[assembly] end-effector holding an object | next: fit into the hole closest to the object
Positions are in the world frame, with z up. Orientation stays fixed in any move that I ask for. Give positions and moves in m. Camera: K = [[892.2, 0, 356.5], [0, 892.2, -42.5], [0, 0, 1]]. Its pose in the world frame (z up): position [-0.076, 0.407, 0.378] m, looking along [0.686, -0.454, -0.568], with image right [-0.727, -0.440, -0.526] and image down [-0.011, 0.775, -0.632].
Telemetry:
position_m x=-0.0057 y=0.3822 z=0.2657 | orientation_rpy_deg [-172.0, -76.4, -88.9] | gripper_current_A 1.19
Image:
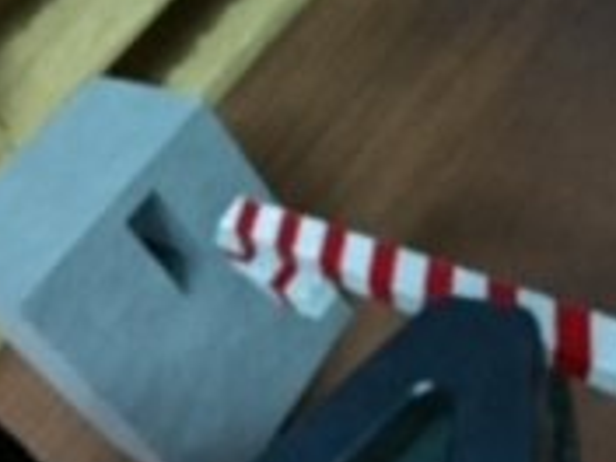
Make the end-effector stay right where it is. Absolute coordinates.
x=-0.0057 y=0.3822 z=0.2657
